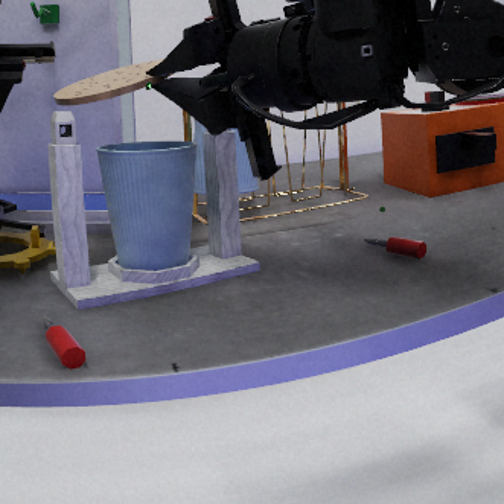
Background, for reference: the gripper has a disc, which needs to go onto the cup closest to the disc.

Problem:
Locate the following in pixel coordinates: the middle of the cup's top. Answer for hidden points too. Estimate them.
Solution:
(146, 145)

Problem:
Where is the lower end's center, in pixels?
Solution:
(117, 84)

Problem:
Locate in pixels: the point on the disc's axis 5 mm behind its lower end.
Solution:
(115, 79)

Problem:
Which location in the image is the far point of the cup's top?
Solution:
(145, 141)

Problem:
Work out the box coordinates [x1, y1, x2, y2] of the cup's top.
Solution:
[95, 140, 197, 151]

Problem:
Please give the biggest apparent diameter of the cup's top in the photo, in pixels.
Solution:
102

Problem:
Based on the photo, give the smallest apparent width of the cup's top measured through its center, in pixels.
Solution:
9

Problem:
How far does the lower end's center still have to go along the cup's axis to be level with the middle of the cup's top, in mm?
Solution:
51.6 mm

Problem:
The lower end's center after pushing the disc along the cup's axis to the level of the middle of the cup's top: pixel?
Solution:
(120, 143)

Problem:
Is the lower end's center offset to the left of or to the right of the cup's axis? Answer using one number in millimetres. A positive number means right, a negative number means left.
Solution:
-22.1

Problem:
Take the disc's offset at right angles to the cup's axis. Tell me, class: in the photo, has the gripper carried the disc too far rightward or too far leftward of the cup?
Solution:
It has carried it too far leftward.

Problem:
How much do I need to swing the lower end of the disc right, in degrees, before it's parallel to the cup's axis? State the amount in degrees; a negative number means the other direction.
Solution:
-13.4

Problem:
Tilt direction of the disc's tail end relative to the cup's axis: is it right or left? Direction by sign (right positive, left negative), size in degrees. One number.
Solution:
-13.4

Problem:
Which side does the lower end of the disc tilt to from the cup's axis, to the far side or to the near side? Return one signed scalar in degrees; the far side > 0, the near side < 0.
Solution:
+11.0

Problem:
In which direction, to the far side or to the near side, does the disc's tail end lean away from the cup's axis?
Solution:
Near side
